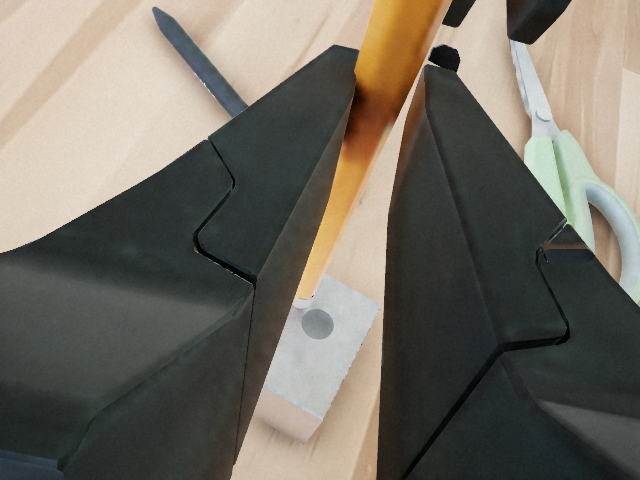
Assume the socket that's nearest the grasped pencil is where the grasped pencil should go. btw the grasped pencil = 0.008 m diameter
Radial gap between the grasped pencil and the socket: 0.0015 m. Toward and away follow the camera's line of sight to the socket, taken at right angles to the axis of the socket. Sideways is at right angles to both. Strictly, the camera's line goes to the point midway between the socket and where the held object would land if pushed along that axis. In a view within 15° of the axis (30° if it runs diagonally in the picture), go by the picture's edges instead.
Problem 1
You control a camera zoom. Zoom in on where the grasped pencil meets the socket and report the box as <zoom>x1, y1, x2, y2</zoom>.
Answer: <zoom>230, 220, 370, 360</zoom>
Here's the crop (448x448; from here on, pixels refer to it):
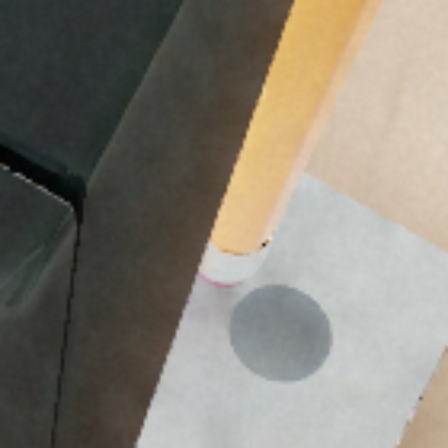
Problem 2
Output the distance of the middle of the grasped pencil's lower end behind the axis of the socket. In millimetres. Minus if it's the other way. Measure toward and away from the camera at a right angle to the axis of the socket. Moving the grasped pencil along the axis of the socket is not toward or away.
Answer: +3.4
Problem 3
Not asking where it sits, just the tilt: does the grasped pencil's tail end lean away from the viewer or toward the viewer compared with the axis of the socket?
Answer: Toward
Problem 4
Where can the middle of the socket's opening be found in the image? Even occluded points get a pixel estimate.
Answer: x=280, y=333
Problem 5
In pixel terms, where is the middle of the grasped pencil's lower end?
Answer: x=222, y=258
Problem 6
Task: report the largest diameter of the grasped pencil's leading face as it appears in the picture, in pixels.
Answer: 65 px
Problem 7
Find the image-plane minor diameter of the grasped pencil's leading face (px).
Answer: 63 px
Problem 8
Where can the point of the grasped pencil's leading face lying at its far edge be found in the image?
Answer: x=236, y=229
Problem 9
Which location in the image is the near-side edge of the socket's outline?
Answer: x=261, y=377
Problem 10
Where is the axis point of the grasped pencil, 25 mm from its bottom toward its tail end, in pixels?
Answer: x=245, y=198
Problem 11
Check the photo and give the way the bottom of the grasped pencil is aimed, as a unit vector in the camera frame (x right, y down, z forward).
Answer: [-0.11, 0.31, 0.94]
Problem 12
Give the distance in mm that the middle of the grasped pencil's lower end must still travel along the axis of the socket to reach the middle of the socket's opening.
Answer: 3.3 mm
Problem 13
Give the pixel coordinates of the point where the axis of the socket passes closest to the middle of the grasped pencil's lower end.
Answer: x=287, y=320
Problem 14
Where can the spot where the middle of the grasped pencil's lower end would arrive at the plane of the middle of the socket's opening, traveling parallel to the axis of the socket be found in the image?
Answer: x=217, y=271
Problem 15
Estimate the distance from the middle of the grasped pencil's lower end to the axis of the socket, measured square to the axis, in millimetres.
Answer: 9.3 mm
